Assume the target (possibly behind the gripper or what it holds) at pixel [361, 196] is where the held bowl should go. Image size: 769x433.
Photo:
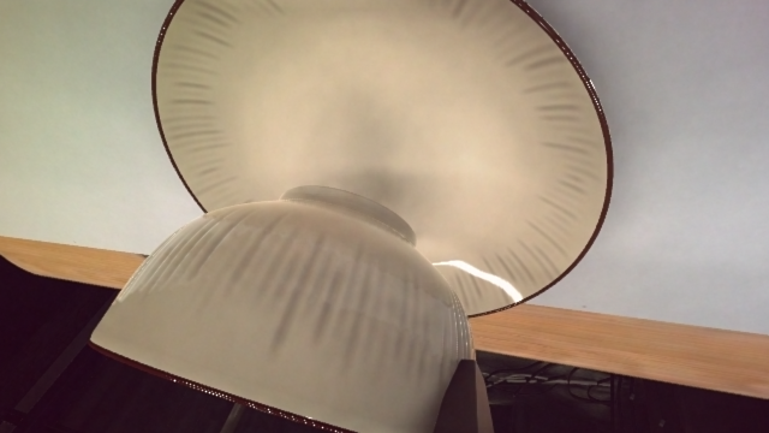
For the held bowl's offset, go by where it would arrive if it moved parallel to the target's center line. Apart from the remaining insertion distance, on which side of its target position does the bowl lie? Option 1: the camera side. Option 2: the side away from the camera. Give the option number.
2
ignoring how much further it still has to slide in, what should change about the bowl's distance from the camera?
make it closer
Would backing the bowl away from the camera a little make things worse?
Yes
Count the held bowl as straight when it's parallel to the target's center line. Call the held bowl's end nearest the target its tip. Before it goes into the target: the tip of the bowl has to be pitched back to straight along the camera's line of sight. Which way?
Away from the lens
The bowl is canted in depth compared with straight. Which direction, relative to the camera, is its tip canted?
Toward the camera
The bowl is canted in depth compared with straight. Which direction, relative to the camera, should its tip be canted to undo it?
Away from the camera
